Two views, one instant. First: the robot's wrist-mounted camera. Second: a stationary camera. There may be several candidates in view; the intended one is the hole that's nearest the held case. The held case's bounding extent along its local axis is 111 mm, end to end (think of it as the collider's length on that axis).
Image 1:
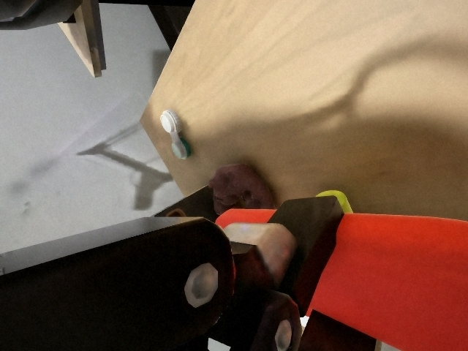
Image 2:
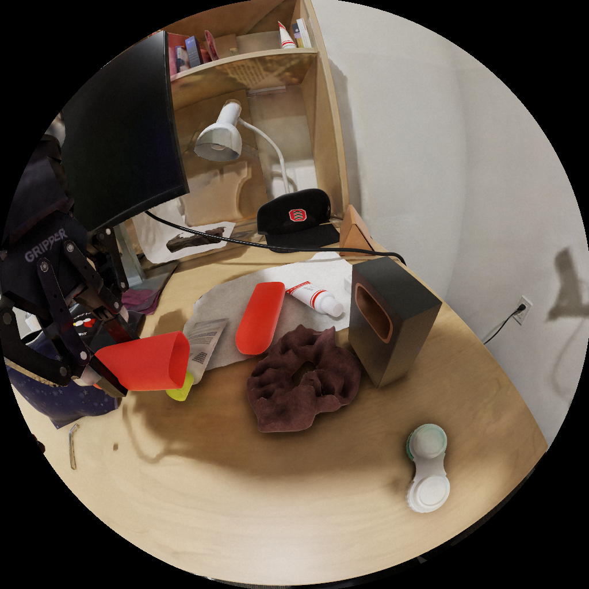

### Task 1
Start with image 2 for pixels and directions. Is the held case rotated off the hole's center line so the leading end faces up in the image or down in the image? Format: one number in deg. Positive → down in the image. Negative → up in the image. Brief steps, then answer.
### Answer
Leading end at (179, 358)
50 mm back along its center line: (130, 364)
If it were straight, that would be at (128, 369)
The difference has a component of 4.2 px up in the image
At about 1.32 px/mm, that's 4.2 / 1.32 = 3.2 mm
Its tail end leans asin(3.2 / 50) = 4° that way, so its leading end points down in the image
Final answer: +4
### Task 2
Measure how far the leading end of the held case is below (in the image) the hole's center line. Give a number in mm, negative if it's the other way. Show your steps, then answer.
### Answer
Leading end at (179, 358), hole at (371, 311)
Gap along the axis ≈ 133.4 mm
Pushed straight in, it lands at (369, 303)
Its miss has a component of 8.1 px up in the image
Scale that way ≈ 1.46 px/mm
Offset = 8.1 / 1.46 = 5.5 mm
Final answer: -5.5
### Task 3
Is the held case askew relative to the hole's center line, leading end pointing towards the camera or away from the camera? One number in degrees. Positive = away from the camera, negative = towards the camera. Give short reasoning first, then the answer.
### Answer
If it were straight, the held case would be seen about 118° from end-on
It's seen about 123° from end-on
Its tail end leans 123 - 118 = 5° away from the camera, so its leading end points towards the camera
Final answer: -5
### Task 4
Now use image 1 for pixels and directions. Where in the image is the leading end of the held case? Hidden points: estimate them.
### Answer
(236, 240)
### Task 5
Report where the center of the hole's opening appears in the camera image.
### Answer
(181, 227)
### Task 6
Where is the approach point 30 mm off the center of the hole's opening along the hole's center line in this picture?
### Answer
(188, 228)
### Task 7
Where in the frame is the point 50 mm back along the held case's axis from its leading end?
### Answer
(306, 259)
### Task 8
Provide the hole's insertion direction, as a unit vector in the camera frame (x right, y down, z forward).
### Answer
[-0.52, 0.22, 0.83]
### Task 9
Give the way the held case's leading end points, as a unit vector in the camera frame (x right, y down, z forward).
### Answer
[-0.57, 0.14, 0.81]
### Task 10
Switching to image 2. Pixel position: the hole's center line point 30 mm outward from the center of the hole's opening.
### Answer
(332, 325)
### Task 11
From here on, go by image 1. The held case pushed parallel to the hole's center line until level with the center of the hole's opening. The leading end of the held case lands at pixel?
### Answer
(179, 232)
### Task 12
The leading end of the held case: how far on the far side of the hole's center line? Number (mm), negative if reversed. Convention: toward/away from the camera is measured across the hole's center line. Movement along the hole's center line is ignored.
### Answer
-0.9
